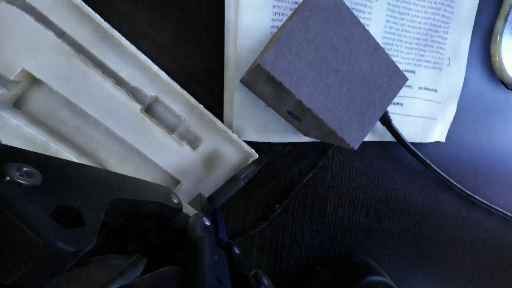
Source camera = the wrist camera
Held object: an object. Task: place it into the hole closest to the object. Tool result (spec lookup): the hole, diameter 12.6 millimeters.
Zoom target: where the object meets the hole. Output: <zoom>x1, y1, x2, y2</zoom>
<zoom>200, 90, 350, 240</zoom>
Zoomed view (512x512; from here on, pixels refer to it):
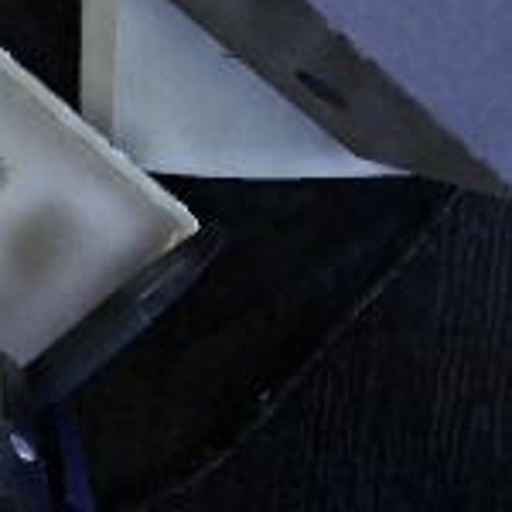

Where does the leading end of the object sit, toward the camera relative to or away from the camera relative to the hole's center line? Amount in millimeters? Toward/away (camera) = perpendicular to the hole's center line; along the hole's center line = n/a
Hard to tell from this view: probably between 3.0 mm toward and 9.0 mm away. I'd look again from closer, or from another side.

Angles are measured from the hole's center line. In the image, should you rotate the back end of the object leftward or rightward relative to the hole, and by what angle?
Rightward, 13°
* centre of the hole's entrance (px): [323, 91]
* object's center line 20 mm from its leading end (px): [143, 296]
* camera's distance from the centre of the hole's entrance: 13.3 cm
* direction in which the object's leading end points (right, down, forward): [0.76, -0.65, 0.00]
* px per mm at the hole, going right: 5.3
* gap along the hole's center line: 32.0 mm
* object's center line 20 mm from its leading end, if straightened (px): [160, 312]
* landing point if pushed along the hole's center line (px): [323, 94]
